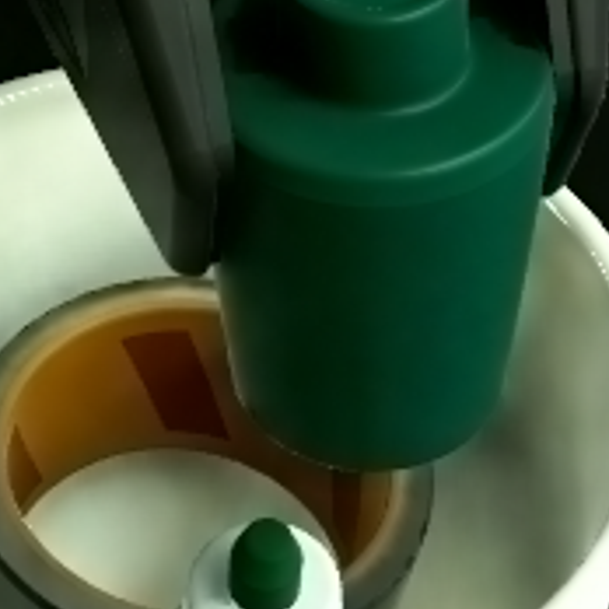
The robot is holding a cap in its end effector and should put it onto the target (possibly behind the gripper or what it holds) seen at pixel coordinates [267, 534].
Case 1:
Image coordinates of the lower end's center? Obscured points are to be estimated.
[368, 368]
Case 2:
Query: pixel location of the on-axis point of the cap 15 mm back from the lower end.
[375, 188]
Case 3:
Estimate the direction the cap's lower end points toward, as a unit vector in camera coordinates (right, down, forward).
[-0.03, 0.64, 0.77]
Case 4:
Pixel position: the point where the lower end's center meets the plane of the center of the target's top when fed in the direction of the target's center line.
[358, 536]
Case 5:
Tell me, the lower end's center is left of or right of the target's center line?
right
